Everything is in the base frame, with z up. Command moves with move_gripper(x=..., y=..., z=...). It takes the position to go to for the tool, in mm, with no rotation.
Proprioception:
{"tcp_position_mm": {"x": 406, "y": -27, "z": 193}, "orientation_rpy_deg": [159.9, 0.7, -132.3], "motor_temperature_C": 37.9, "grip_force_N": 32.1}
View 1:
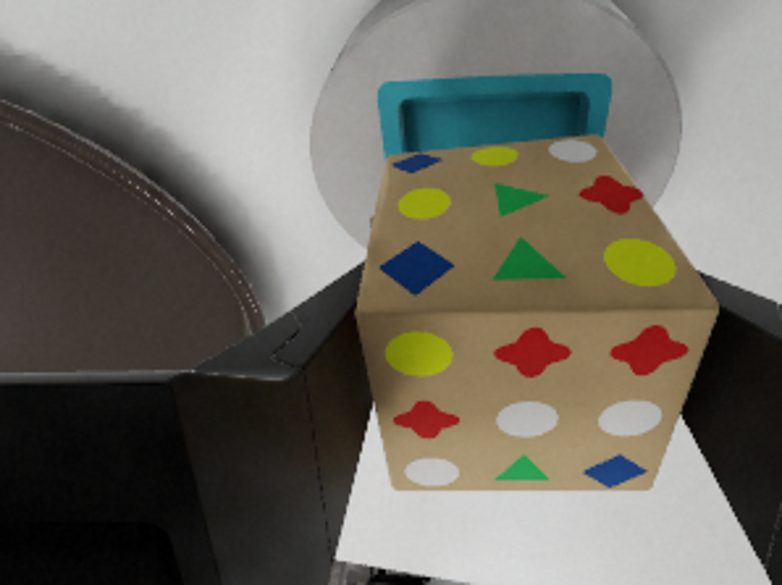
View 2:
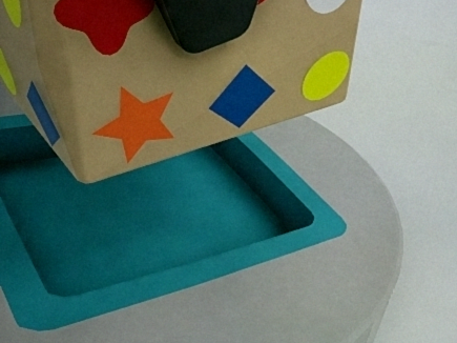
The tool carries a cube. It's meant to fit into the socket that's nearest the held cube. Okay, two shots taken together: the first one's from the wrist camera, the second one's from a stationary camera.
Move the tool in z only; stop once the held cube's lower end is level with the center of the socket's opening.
move_gripper(x=406, y=-27, z=168)
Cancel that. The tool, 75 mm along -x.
move_gripper(x=331, y=-27, z=193)
